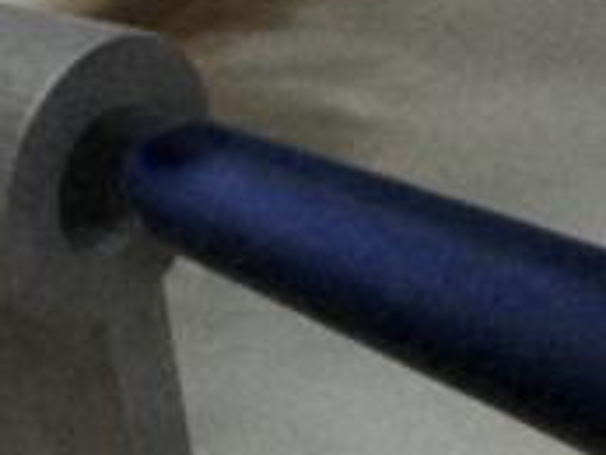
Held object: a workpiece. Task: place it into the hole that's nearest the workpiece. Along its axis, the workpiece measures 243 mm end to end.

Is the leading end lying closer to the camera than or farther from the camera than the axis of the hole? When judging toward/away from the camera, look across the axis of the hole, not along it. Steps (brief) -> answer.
Leading end at (145, 166), hole at (113, 183)
Gap along the axis ≈ 1.1 mm
Pushed straight in, it lands at (133, 163)
Its miss has a component of 12.4 px farther from the camera
Scale that way ≈ 8.23 px/mm
Offset = 12.4 / 8.23 = 1.5 mm
Answer: farther
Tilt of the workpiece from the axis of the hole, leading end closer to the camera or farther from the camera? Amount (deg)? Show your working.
If it were straight, the workpiece would be seen about 55° from end-on
It's seen about 48° from end-on
Its rear end leans 55 - 48 = 7° closer to the camera, so its leading end points farther from the camera
Answer: 7 deg farther
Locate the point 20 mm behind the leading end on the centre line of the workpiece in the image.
(372, 257)
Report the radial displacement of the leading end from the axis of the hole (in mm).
2.4
